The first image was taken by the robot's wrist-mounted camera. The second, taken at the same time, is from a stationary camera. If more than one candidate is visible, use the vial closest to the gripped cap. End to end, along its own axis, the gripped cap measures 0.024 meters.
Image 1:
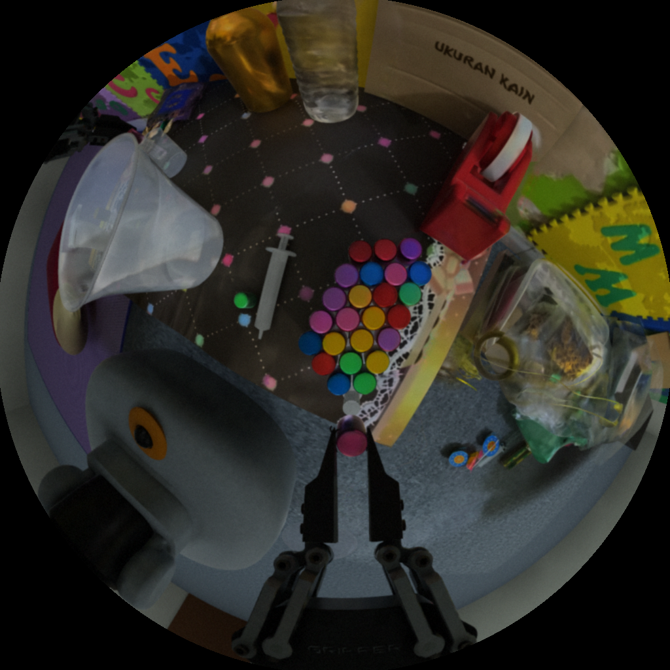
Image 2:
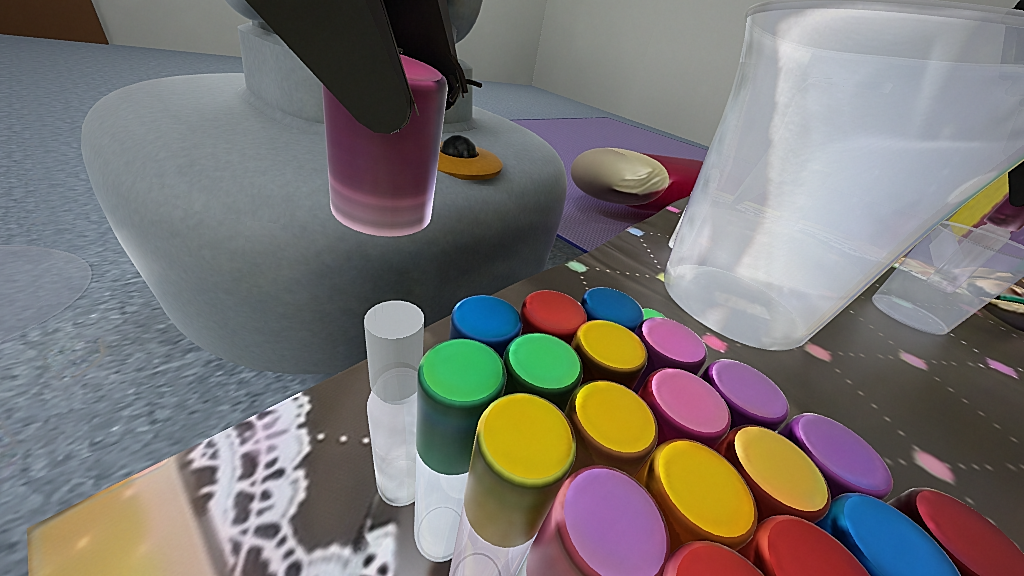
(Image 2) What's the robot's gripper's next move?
Swing the gripped cap's rear end 4° to the left and 6° away from the viewer, pivoting on its leading end. Move the gripped cap 1.5 mm to the right and 0.9 mm toward the viewer. Then push it straight on.
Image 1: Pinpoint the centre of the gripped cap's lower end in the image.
[350, 427]
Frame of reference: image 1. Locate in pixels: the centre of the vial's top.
[351, 408]
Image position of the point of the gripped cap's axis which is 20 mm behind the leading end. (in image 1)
[352, 441]
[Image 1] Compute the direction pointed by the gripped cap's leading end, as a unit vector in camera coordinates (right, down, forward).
[0.03, 0.00, 1.00]
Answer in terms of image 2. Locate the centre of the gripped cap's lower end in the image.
[383, 209]
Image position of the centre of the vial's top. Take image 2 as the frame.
[395, 318]
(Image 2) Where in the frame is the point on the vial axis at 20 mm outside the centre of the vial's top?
[392, 238]
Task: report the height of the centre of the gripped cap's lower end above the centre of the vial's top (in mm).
25.4 mm
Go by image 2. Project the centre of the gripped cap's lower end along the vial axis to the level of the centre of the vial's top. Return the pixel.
[387, 316]
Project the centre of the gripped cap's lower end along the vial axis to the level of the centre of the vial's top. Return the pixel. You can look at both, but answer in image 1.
[351, 410]
